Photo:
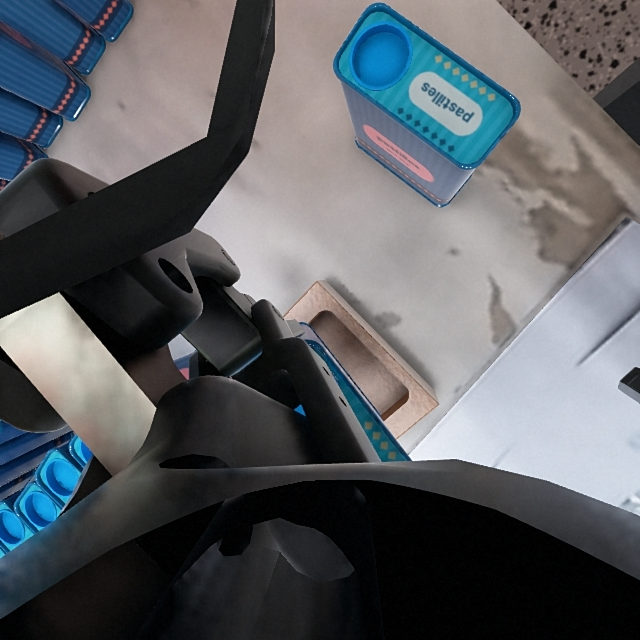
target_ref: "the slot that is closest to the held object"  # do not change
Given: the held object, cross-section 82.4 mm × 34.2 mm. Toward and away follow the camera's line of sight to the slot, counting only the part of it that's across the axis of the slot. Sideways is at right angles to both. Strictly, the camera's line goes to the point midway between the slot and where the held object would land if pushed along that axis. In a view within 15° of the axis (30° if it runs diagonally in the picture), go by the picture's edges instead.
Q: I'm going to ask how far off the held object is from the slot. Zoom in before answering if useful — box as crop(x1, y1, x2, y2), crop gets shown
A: crop(230, 260, 460, 490)
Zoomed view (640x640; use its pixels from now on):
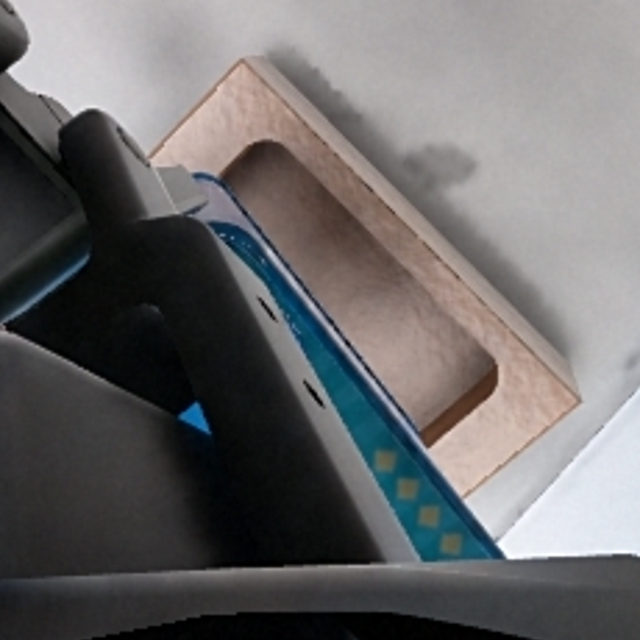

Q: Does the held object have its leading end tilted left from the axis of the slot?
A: yes
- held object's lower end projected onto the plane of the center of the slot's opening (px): (285, 308)
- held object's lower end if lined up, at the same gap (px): (314, 343)
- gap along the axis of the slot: 34 mm

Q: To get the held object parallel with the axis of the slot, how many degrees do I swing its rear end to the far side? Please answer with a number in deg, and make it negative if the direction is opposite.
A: +11

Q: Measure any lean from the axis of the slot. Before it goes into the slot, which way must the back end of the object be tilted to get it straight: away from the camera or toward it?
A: The back end must be tilted 11° away from the camera.
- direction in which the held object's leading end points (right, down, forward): [-0.07, -0.06, 1.00]

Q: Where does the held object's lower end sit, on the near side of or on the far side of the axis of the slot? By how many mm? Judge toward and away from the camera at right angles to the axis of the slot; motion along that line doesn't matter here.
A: far side, 8 mm
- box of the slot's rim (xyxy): [163, 126, 513, 473]

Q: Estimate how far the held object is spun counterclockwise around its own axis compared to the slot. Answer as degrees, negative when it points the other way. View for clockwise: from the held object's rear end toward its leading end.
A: -7

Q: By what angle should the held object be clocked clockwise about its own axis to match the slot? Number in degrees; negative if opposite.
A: -7
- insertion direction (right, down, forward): [0.21, -0.13, 0.97]
